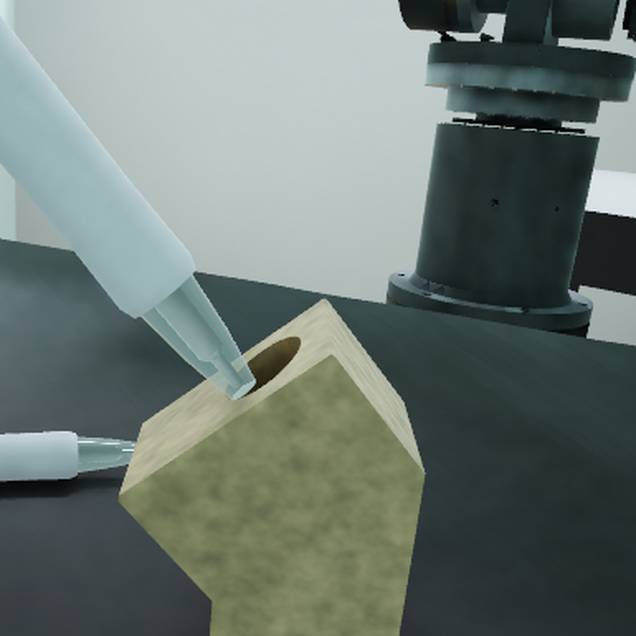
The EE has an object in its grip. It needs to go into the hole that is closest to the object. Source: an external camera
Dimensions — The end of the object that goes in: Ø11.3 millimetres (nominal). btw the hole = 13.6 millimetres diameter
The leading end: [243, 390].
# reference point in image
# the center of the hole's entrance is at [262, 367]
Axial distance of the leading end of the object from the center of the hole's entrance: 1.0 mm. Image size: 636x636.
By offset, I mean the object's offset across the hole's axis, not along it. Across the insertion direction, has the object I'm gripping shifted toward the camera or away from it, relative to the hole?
It has shifted toward the camera.

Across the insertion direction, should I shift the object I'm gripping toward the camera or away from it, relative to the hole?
I should shift it away from the camera.

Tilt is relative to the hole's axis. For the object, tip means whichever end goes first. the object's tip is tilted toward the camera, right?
yes

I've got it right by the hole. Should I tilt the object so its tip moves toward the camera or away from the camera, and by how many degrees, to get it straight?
Tip away from the camera, 3.9°
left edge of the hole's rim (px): [225, 397]
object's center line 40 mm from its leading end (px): [48, 150]
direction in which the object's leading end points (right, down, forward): [0.61, 0.75, 0.25]
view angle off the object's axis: 76.0°
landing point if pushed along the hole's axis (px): [247, 395]
